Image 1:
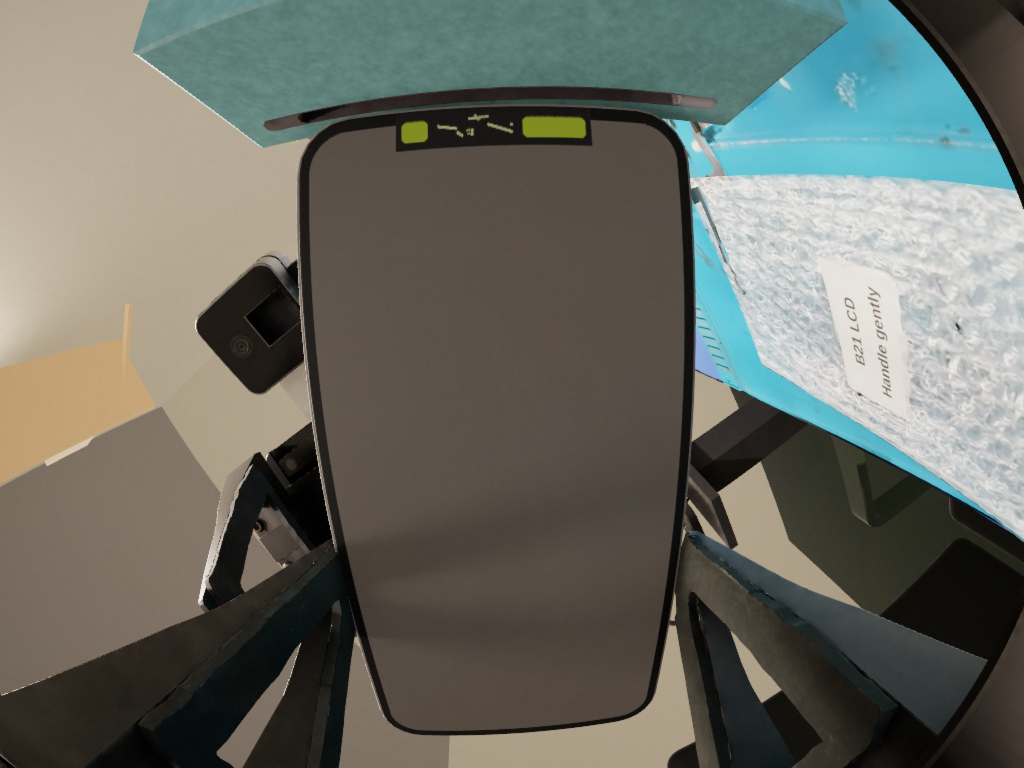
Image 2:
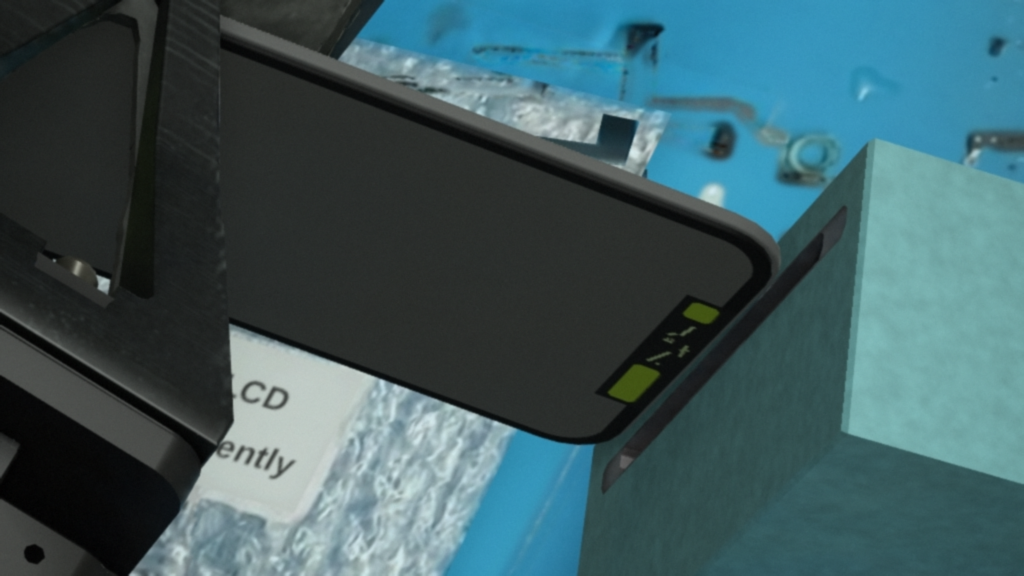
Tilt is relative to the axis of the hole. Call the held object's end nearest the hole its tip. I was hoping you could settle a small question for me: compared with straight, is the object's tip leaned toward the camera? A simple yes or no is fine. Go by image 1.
Yes
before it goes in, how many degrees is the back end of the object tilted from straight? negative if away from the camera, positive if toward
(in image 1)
-4°
